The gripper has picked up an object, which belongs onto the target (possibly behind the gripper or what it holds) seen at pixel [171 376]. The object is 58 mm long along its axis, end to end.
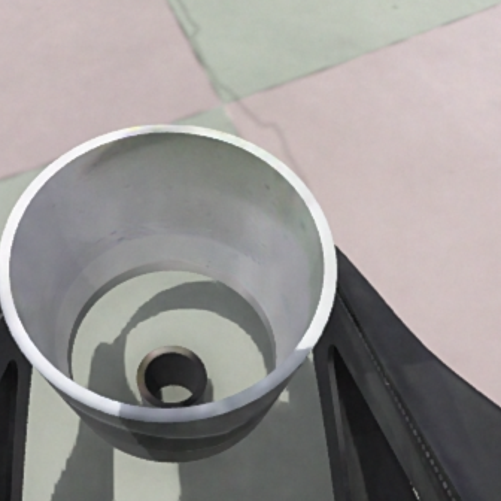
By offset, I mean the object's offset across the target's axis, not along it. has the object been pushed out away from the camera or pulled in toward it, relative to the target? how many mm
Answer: pushed out away from the camera, 3 mm

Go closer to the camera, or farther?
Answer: Closer.
